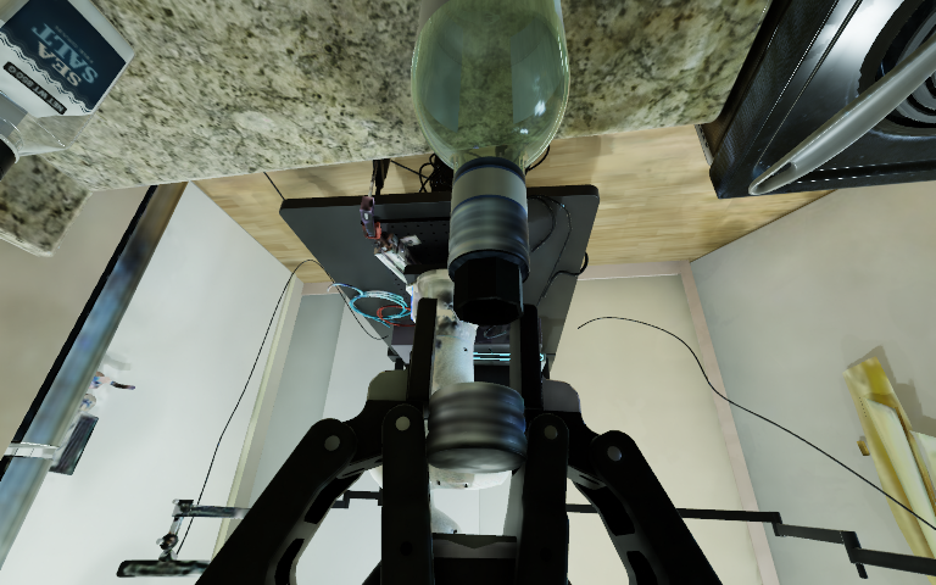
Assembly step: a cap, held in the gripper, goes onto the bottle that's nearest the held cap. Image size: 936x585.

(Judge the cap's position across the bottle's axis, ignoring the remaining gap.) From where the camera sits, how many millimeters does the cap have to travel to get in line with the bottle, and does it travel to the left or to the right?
3.6 mm, to the right
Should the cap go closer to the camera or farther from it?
Closer
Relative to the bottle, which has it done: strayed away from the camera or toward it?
away
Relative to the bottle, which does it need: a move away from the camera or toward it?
toward
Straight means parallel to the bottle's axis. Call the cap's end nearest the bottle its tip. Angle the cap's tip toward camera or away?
toward
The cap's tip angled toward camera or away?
away
